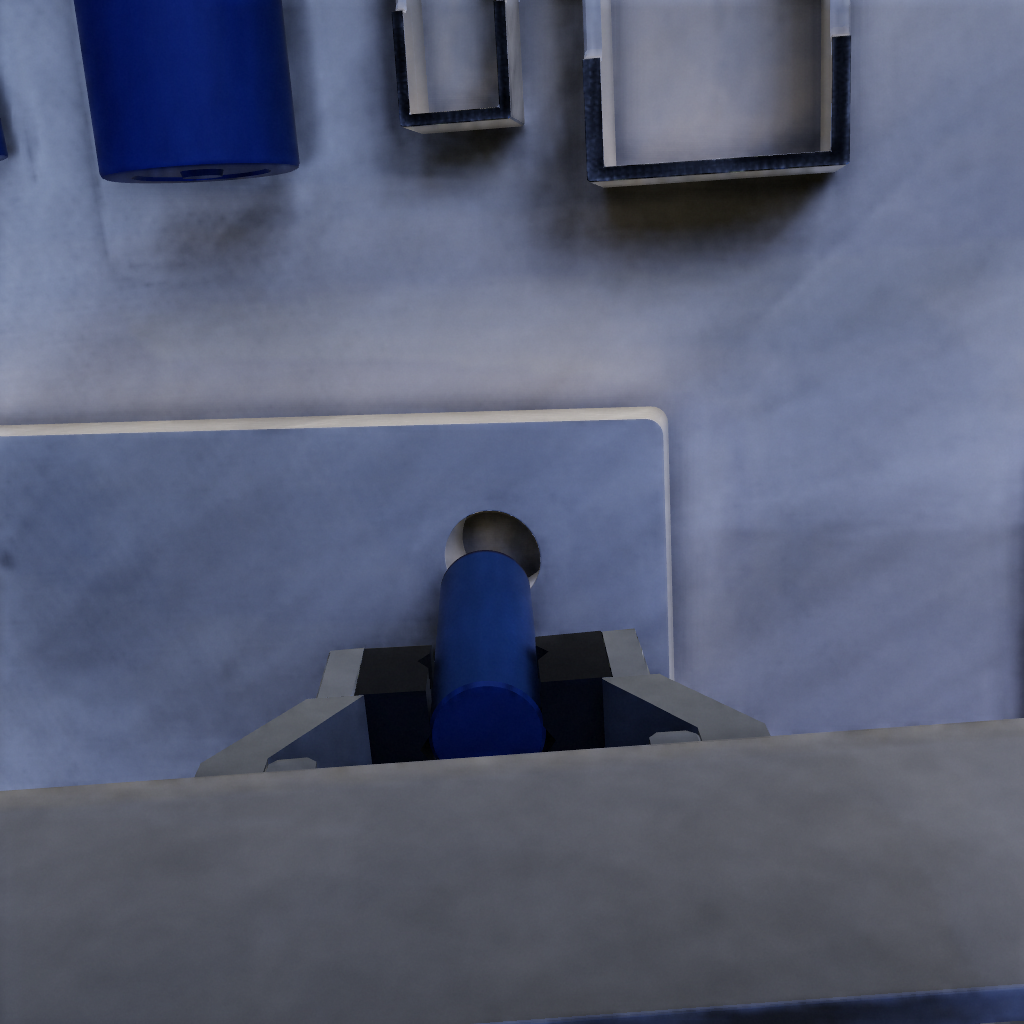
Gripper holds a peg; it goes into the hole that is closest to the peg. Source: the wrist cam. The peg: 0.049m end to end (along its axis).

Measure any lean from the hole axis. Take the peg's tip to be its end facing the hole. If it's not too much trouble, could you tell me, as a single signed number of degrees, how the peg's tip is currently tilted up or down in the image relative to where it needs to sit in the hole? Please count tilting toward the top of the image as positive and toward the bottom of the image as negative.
+5°

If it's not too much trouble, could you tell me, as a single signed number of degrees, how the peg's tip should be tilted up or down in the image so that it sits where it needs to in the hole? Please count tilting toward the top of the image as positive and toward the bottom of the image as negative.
-5°

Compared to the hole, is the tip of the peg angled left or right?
Left.

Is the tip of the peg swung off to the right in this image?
No.

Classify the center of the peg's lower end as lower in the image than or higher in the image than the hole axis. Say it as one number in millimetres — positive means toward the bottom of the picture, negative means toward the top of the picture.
4

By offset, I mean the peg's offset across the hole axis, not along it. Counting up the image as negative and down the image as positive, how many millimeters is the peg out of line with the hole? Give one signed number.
+4 mm

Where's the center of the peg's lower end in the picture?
(485, 590)

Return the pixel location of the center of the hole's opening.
(492, 558)

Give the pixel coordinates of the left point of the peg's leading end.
(440, 592)

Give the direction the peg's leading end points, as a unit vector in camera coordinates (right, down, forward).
[-0.03, -0.32, 0.95]

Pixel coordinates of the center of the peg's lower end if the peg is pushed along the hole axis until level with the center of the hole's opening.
(491, 581)

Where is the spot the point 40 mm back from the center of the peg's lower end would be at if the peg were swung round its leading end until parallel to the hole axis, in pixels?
(426, 677)

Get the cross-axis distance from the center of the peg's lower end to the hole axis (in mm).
4 mm
